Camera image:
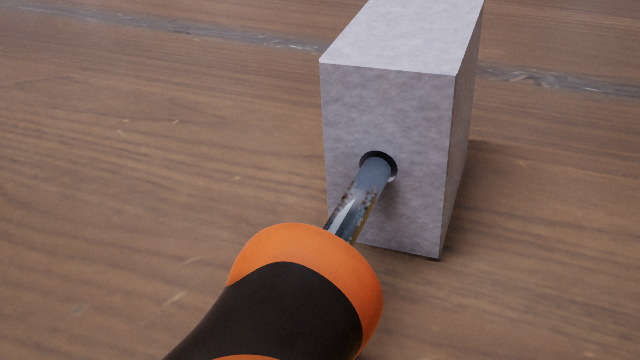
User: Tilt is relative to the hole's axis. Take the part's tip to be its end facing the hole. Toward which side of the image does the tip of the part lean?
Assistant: Right
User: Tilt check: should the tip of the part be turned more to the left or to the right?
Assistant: left
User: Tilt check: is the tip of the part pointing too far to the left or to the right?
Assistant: right
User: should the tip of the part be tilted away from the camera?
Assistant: no
